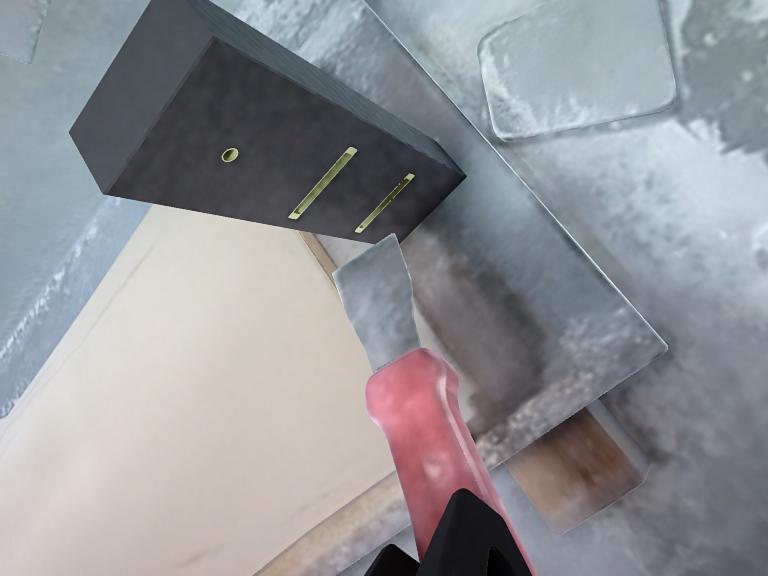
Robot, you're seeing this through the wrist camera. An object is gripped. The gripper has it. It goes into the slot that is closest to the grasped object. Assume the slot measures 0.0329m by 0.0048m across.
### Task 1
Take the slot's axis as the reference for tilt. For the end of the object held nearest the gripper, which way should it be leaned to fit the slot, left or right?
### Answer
right

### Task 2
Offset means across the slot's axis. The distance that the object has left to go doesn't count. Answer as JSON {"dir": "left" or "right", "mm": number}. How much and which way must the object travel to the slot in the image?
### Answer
{"dir": "right", "mm": 3}

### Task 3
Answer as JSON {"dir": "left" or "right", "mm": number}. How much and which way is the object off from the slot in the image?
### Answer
{"dir": "left", "mm": 3}

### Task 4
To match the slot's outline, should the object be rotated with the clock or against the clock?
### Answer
against

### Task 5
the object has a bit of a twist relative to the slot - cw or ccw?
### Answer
cw

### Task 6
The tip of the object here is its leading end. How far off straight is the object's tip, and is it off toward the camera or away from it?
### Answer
25°, away from the camera

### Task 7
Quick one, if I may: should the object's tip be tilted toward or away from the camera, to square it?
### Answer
Toward

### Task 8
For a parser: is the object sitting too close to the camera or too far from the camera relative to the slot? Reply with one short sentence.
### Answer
It is too far from the camera.

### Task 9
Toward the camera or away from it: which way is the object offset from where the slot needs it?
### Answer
Away

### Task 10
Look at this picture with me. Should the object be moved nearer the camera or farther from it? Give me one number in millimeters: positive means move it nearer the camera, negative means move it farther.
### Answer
+5 mm
